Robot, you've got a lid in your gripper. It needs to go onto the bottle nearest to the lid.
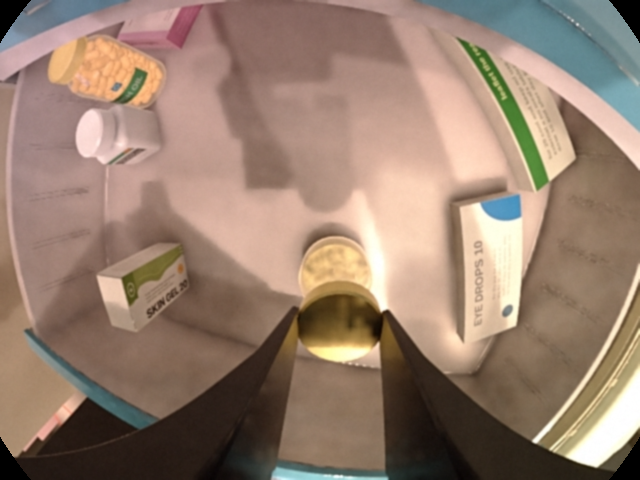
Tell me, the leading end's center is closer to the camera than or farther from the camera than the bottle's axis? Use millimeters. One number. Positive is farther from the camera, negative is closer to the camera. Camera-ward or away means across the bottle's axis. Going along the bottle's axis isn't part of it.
-5
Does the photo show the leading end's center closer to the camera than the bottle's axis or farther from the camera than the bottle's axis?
Closer
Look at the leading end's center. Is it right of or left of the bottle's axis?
Right
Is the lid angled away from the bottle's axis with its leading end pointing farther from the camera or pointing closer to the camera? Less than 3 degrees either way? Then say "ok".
ok
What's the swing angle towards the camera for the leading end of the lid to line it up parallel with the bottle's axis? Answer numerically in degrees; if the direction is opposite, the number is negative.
-1
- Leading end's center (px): [339, 317]
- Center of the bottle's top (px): [335, 298]
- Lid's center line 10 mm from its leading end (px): [339, 330]
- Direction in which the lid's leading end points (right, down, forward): [0.07, -0.28, 0.96]
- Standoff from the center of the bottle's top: 28 mm
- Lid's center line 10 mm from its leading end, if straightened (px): [340, 329]
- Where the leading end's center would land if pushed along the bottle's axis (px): [339, 290]
